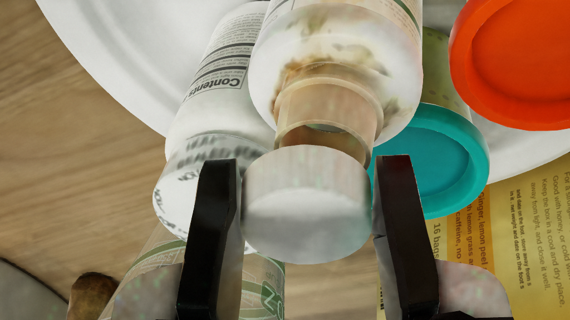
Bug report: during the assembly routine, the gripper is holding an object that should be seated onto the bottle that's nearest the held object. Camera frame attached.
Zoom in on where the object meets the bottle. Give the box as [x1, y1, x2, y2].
[200, 70, 410, 280]
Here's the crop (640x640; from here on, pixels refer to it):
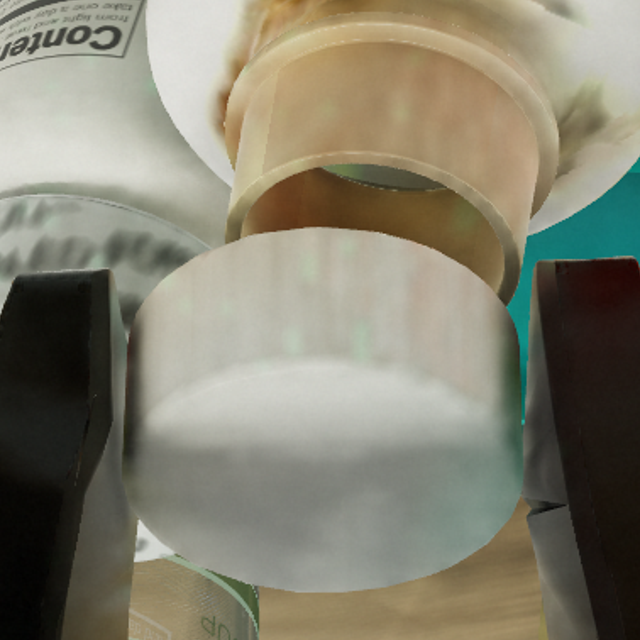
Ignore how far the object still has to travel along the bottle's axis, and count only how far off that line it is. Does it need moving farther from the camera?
No.
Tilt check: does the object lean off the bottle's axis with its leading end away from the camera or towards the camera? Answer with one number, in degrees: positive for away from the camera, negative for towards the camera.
0.8
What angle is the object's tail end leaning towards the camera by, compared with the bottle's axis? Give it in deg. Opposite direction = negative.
0.8
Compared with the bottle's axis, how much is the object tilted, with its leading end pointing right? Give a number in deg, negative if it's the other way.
-8.3
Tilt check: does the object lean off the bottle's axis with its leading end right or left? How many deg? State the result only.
Left, 8.3°
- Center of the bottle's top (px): (370, 260)
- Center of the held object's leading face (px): (322, 356)
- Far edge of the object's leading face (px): (302, 468)
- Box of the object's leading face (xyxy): [127, 223, 518, 468]
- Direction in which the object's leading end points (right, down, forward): [0.03, -0.75, 0.66]
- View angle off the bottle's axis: 48.1°
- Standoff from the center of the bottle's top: 7.8 mm
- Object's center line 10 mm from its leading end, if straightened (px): (299, 472)
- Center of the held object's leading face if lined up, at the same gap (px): (355, 343)
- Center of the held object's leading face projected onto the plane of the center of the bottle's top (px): (339, 273)
